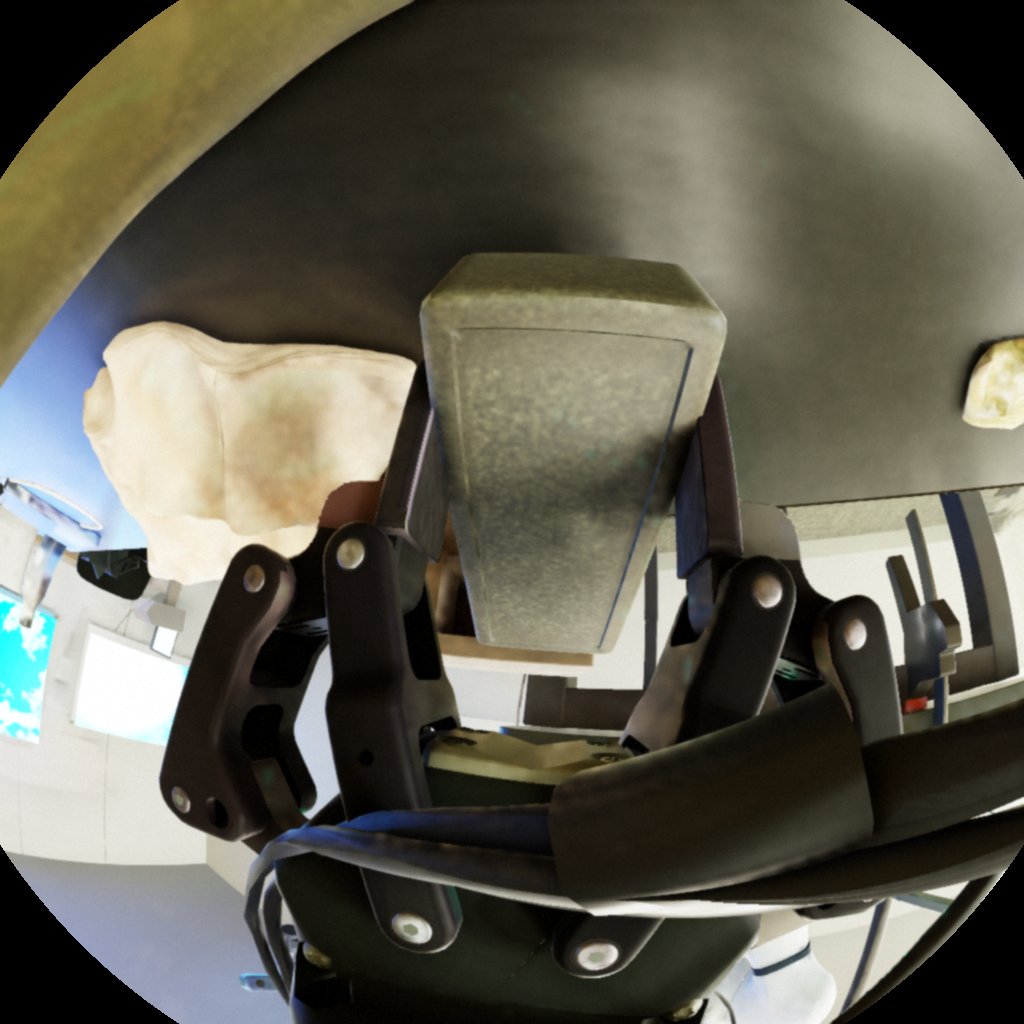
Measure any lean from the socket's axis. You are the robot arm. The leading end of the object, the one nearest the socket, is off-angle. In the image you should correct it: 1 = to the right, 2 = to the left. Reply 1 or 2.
1

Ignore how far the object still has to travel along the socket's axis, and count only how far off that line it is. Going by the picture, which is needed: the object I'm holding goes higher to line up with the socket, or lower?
higher

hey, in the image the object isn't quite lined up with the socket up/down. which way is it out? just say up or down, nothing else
down

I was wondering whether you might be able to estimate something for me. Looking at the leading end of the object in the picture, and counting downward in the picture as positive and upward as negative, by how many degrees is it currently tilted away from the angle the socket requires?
+16°

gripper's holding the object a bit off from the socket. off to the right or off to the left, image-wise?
to the right

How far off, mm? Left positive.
-16.8 mm
